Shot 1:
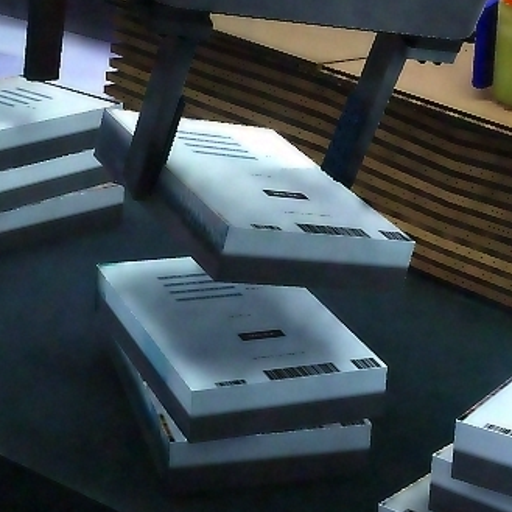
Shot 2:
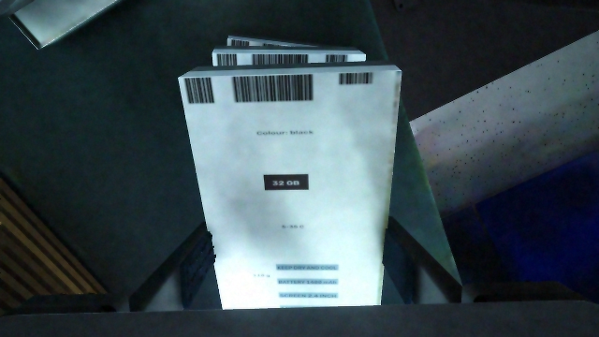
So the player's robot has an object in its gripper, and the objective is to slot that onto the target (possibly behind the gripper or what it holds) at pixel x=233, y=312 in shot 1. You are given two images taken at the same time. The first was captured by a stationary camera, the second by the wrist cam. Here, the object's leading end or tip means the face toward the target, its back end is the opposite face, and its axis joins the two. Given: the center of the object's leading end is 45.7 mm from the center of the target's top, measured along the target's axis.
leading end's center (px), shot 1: (240, 221)
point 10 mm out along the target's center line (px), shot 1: (234, 292)
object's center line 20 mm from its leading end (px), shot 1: (250, 180)
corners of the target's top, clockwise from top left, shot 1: (94, 264), (267, 249), (388, 366), (191, 391)
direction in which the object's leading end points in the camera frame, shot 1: [-0.28, 0.93, 0.22]
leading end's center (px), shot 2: (298, 206)
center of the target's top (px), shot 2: (289, 171)
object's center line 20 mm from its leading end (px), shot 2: (296, 228)
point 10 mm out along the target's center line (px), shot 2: (290, 179)
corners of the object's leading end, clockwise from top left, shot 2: (196, 66), (390, 60), (371, 307), (236, 305)
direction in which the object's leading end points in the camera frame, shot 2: [0.05, -0.44, 0.90]
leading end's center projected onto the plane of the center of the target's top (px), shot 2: (289, 167)
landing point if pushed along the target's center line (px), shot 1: (235, 315)
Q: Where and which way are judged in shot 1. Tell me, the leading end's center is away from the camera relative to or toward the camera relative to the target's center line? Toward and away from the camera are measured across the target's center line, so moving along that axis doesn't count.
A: toward
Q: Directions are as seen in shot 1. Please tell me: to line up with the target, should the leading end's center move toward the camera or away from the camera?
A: away
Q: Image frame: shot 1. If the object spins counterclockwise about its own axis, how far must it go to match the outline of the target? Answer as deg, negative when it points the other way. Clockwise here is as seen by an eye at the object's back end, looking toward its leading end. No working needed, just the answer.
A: -4
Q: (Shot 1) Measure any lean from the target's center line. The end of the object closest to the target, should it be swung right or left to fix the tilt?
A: It should be swung right.
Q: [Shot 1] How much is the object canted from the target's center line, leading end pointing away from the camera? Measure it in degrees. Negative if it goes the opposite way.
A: -1
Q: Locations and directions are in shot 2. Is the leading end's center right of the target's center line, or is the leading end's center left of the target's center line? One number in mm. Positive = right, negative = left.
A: 0.9
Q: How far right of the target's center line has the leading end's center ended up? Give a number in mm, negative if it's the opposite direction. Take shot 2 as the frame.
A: 0.9
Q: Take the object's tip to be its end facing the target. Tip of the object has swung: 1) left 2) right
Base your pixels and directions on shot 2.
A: 2
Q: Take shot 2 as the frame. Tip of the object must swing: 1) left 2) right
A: 1
